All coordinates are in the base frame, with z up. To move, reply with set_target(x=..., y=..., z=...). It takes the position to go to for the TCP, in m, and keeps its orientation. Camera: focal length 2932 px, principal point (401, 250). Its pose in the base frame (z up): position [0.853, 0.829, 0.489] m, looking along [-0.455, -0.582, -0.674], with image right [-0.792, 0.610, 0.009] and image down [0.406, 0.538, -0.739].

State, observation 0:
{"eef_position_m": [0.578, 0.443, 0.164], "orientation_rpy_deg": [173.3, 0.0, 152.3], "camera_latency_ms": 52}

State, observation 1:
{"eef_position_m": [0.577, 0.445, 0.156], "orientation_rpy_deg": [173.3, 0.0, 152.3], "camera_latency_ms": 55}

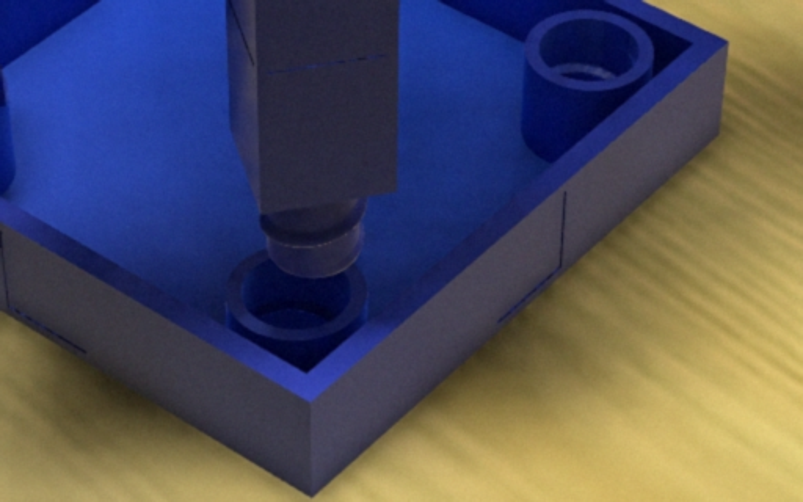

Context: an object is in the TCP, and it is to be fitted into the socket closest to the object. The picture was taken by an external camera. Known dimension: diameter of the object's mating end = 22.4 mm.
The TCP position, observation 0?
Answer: [0.578, 0.443, 0.164]
